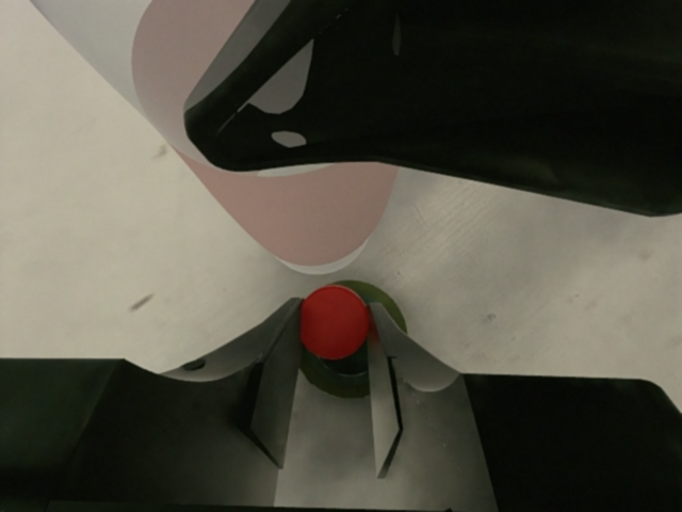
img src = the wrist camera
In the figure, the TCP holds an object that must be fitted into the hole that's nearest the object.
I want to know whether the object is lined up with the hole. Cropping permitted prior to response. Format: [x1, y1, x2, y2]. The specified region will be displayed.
[260, 240, 430, 410]
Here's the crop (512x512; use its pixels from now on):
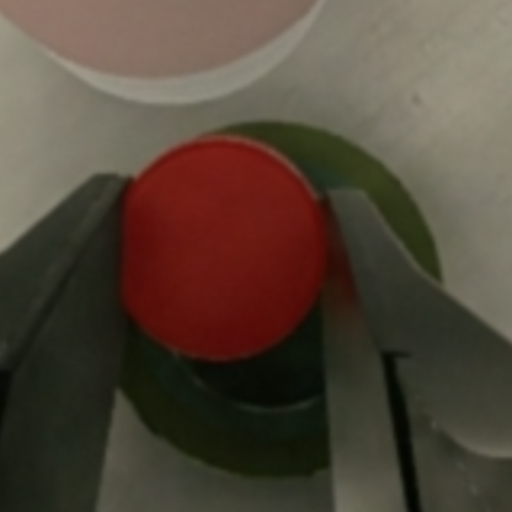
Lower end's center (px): (221, 239)
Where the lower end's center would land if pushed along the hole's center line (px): (222, 241)
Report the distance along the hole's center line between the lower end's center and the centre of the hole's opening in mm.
Hard to tell from nearly end-on: probably 0 to 11 mm. A look from the side would help.
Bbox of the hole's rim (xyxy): [158, 181, 381, 411]
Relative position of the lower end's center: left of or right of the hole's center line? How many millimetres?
7.2 mm left
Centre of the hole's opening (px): (269, 292)
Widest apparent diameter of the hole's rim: 232 px
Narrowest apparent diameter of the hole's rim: 223 px
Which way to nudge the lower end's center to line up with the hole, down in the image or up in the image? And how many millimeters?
7.8 mm down
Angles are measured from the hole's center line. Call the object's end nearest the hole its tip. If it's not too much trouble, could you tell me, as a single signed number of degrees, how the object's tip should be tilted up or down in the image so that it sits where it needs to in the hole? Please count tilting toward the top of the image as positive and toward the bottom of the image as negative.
-12°
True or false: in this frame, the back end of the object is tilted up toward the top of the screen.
False
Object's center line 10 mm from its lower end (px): (218, 248)
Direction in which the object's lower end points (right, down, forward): [0.03, 0.05, 1.00]
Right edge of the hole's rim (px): (381, 292)
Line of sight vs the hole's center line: 1°
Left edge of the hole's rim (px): (157, 293)
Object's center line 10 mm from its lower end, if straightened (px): (217, 234)
